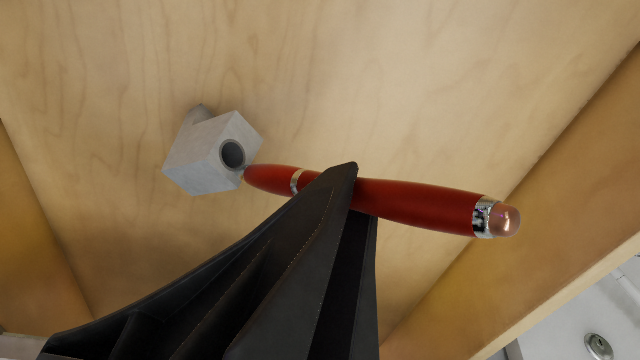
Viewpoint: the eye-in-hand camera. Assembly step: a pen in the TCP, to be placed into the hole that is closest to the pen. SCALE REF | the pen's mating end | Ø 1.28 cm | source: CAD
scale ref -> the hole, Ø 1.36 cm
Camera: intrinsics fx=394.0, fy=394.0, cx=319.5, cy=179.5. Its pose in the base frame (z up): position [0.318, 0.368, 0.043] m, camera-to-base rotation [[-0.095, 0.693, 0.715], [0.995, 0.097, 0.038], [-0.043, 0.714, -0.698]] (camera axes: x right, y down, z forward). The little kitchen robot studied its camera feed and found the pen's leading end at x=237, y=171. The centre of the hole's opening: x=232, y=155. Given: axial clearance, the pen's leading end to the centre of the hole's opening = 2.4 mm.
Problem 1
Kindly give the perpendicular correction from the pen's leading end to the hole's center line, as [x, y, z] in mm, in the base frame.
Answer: [-5.4, -1.6, -6.5]

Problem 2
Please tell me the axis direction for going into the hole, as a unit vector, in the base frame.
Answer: [0.60, -0.73, -0.32]

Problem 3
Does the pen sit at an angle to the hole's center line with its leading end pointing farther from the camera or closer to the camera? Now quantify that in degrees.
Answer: Farther, 13.0 degrees

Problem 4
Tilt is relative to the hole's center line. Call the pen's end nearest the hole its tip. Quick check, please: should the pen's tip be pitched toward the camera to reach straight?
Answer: Yes

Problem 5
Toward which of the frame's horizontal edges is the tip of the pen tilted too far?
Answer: Toward the top edge

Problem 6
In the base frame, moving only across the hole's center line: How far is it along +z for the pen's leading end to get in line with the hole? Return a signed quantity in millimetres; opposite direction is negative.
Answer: -6.5
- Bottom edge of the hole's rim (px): x=235, y=168
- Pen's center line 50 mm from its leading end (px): x=298, y=183
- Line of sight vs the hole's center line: 39.7 degrees
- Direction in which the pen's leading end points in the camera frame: [-0.65, -0.11, 0.76]
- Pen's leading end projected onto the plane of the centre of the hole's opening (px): x=233, y=172
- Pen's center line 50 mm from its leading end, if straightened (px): x=314, y=156
